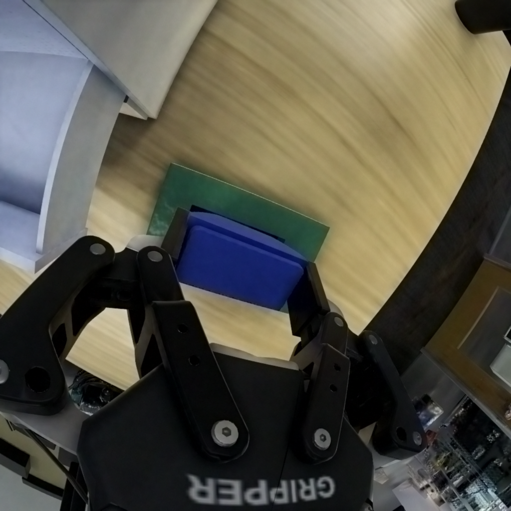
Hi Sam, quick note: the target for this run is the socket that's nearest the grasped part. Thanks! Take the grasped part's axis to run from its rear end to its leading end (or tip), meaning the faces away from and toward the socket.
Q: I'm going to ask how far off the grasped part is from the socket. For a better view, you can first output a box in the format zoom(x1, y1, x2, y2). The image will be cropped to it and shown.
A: zoom(90, 100, 330, 340)
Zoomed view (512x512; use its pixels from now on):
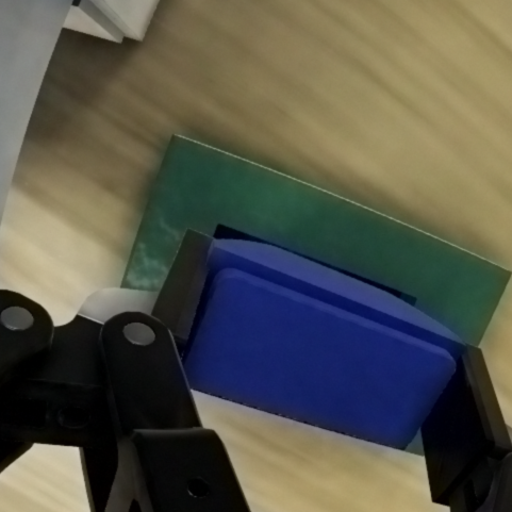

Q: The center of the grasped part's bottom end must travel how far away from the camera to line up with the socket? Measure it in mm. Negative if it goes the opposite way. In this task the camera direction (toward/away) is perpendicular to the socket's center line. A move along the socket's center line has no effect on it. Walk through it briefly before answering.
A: Leading end at (306, 325), socket at (301, 312)
Gap along the axis ≈ 25.7 mm
Pushed straight in, it lands at (296, 299)
Its miss has a component of 13.9 px toward the camera
Scale that way ≈ 3.22 px/mm
Offset = 13.9 / 3.22 = 4.3 mm
=> 4.3

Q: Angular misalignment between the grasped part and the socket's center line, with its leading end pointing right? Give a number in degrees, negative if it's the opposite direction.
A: -1

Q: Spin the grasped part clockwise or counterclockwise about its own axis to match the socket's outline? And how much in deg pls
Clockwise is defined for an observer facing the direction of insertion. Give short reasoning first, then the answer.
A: Across its leading end, its midline runs from (280, 377) to (334, 270)
Matched to the socket, that would run from (283, 378) to (331, 269)
So it's rolled about 3° clockwise
=> Counterclockwise, 3 deg

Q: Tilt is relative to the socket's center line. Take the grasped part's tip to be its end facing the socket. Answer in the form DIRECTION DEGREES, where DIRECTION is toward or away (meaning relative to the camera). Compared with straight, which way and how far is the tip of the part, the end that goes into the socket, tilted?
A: toward 8

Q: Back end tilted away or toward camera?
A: away

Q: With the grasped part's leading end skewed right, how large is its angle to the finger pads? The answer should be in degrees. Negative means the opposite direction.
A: -6

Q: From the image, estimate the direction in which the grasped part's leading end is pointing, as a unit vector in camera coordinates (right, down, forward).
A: [-0.24, -0.43, 0.87]

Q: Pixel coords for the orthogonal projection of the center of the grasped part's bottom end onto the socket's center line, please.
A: (312, 340)
